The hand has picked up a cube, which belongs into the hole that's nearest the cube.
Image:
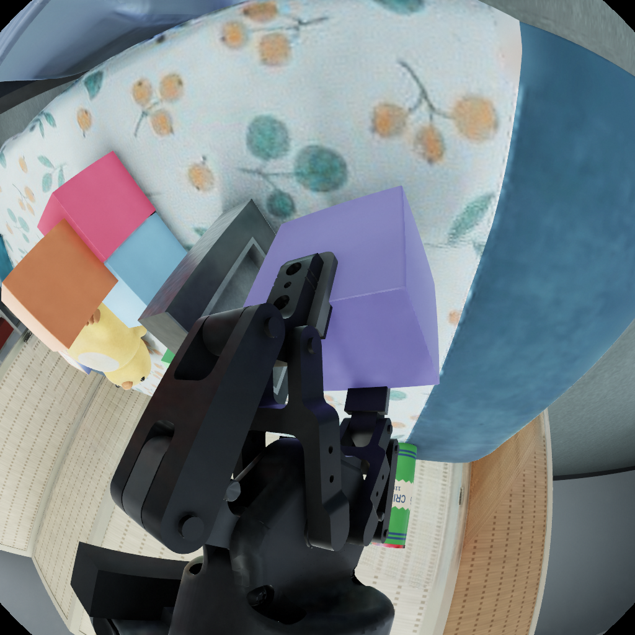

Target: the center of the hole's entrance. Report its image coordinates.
(263, 315)

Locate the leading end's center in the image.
(297, 308)

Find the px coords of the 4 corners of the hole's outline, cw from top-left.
(253, 243), (303, 312), (276, 388), (205, 320)

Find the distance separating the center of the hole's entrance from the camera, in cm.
19.8 cm

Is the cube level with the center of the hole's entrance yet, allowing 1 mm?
No

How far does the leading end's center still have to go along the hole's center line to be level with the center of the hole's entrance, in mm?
36.5 mm

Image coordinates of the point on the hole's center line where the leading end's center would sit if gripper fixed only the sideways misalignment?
(309, 307)

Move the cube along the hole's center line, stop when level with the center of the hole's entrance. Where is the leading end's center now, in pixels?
(250, 317)

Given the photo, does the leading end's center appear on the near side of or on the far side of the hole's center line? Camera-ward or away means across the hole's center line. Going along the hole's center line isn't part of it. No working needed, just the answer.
Near side

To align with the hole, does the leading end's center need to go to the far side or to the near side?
Far side

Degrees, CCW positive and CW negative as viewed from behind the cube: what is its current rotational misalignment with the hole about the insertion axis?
4°

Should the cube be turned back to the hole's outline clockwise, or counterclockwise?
clockwise

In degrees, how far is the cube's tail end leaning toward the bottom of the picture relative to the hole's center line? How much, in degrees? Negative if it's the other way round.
-1
